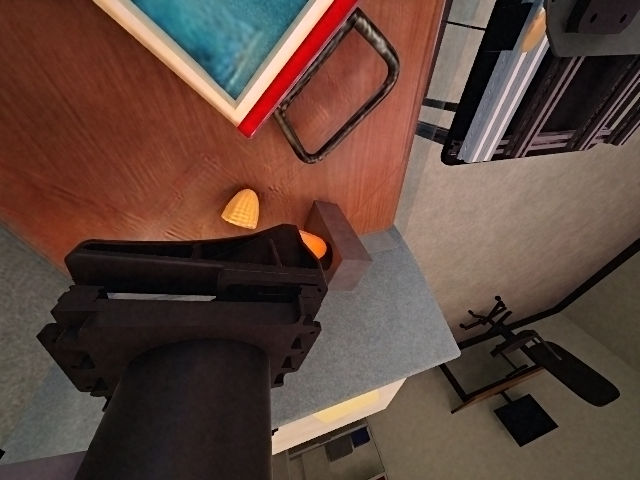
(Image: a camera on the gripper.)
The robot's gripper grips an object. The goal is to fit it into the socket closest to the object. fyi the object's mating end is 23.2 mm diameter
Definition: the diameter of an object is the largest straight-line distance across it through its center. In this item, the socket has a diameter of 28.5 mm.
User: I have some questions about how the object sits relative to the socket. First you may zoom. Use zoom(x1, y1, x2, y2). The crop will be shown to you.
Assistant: zoom(290, 200, 390, 300)
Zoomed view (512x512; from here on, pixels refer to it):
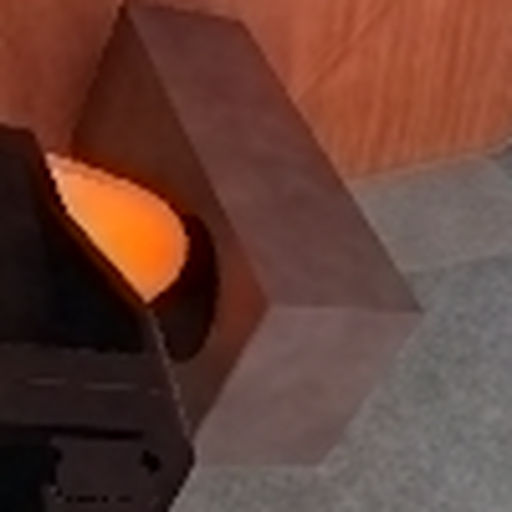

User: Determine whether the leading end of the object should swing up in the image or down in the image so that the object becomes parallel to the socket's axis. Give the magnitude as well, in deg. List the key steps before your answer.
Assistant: Leading end at [181, 247]
10 mm back along its center line: [133, 246]
If it were straight, that would be at [132, 243]
The difference has a component of 2.6 px down in the image
At about 5.46 px/mm, that's 2.6 / 5.46 = 0.5 mm
Its back end leans asin(0.5 / 10) = 3° that way, so its leading end points up in the image
Answer: 3 deg down

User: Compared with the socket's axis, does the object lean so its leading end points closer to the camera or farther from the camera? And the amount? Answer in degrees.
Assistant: 2 deg farther

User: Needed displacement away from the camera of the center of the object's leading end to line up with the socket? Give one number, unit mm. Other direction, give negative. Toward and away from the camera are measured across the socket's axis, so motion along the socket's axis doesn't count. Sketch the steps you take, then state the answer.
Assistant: Leading end at [181, 247], socket at [182, 287]
Gap along the axis ≈ 2.7 mm
Pushed straight in, it lands at [194, 248]
Its miss has a component of 9.3 px closer to the camera
Scale that way ≈ 2.41 px/mm
Offset = 9.3 / 2.41 = 3.9 mm
Answer: 3.9

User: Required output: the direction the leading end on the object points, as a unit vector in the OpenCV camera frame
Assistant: [0.89, 0.04, 0.46]

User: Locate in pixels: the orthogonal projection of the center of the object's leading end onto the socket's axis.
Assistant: [169, 286]

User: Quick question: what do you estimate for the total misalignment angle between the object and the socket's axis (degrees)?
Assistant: 4
